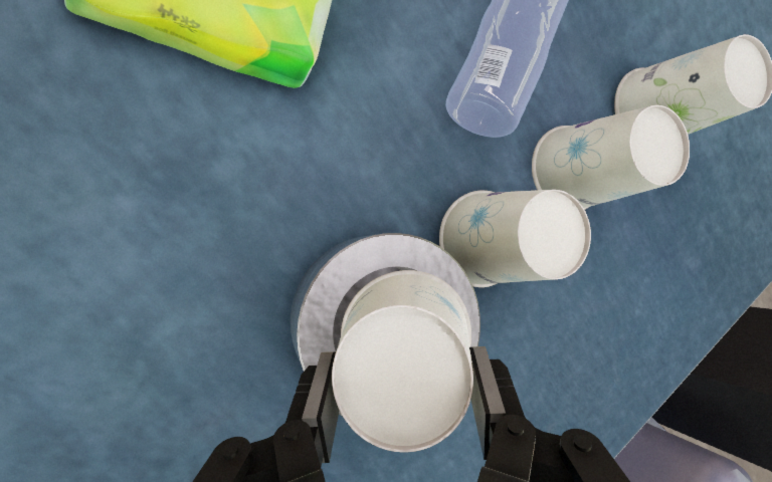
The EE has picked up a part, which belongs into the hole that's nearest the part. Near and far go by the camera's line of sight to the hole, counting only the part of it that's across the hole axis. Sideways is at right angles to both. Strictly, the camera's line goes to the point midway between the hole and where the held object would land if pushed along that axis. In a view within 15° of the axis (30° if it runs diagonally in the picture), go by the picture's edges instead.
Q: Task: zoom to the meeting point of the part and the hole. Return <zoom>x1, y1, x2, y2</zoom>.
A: <zoom>270, 150, 590, 470</zoom>
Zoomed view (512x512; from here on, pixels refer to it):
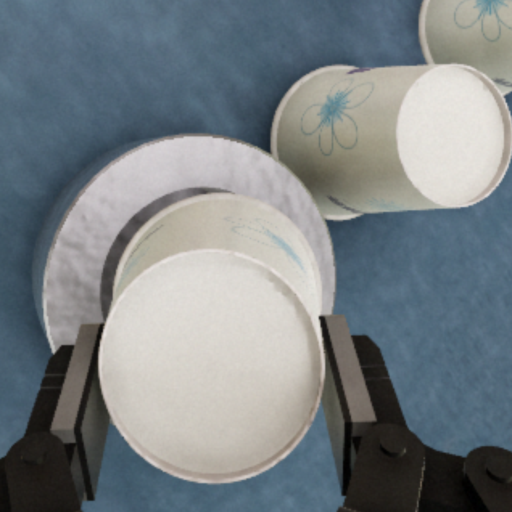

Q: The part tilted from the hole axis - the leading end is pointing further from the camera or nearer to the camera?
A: Further

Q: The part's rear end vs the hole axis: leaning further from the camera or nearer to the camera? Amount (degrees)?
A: Nearer, 19°

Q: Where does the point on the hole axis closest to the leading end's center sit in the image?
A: [216, 296]

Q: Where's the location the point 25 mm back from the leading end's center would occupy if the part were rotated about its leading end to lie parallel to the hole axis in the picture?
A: [246, 314]

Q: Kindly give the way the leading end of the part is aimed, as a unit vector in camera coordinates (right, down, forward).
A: [0.06, 0.05, 1.00]

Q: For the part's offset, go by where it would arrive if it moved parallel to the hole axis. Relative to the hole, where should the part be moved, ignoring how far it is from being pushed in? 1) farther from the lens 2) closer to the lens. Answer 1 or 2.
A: 2

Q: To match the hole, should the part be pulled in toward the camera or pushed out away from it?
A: Pulled in

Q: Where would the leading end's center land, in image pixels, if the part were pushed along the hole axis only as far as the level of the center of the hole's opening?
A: [203, 290]

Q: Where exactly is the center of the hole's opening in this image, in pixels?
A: [200, 287]

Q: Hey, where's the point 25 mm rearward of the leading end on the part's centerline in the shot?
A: [218, 313]

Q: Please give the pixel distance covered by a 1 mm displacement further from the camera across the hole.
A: 2.5

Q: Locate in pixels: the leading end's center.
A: [219, 299]
